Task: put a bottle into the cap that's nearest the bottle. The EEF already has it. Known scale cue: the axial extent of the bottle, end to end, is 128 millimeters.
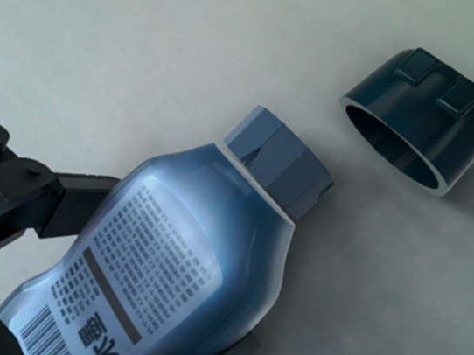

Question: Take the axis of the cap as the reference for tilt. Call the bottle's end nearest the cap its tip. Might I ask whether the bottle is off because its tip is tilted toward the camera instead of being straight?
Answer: No
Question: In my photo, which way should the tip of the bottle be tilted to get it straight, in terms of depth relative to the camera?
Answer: Toward the camera
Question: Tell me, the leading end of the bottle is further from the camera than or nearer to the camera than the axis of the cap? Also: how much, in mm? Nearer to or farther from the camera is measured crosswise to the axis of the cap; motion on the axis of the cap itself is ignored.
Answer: 3.3 mm further
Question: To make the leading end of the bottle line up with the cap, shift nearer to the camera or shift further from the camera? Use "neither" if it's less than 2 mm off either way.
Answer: nearer
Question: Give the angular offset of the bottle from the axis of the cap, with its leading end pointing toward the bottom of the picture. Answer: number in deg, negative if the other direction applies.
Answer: 1
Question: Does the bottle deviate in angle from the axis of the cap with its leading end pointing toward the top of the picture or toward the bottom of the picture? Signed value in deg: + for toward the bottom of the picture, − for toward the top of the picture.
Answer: 1
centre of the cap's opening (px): (389, 147)
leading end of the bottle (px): (297, 145)
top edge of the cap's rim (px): (345, 106)
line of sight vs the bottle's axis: 84°
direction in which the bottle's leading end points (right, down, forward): [0.72, -0.68, -0.13]
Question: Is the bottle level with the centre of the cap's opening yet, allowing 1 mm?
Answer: no
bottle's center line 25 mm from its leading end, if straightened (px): (242, 200)
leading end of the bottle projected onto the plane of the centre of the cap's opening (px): (338, 103)
